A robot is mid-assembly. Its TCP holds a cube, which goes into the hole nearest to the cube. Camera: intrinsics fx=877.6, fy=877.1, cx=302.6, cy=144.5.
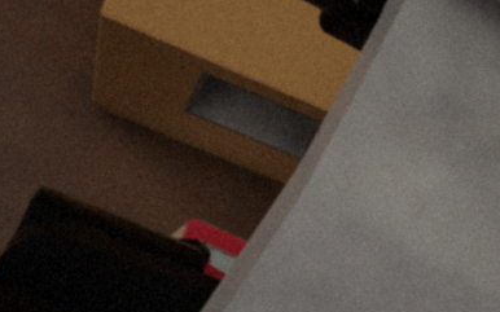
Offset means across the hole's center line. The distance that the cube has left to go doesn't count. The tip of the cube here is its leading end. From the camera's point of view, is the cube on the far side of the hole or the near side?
The near side

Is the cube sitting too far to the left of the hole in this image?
No

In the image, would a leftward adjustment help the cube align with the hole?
Yes

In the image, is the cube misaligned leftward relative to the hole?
No

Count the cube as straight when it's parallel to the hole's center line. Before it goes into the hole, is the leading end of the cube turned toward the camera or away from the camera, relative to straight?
away

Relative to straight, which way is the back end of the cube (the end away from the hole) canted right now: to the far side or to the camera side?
Camera side
